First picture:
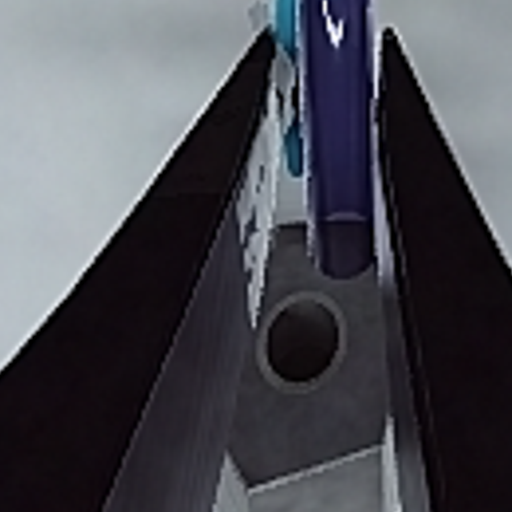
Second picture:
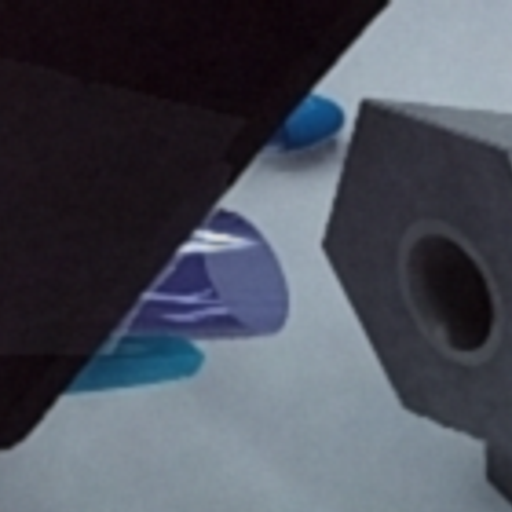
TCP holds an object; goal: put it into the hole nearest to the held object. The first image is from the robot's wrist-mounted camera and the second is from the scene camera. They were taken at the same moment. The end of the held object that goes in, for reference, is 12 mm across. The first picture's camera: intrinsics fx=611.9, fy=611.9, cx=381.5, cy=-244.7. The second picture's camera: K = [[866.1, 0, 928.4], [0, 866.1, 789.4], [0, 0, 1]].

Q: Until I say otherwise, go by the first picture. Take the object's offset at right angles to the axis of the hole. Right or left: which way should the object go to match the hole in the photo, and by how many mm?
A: Left, 7.9 mm

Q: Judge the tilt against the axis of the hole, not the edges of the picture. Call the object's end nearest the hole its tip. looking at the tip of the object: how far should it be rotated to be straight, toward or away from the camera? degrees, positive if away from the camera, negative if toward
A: -4°

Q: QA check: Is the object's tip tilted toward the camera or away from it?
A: The tip is tilted 4° away from the camera.

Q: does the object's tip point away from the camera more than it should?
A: yes
